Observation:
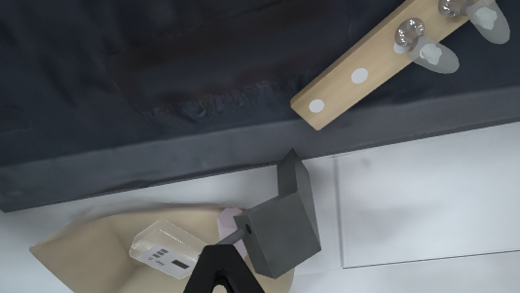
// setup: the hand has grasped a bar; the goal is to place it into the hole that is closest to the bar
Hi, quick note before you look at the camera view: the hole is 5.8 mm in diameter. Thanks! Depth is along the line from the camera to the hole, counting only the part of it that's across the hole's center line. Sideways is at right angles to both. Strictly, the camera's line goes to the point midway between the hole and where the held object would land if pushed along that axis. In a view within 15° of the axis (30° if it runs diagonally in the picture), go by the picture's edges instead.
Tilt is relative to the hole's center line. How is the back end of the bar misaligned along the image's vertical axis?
Tilted down

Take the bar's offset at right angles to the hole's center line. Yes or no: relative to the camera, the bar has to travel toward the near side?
Yes
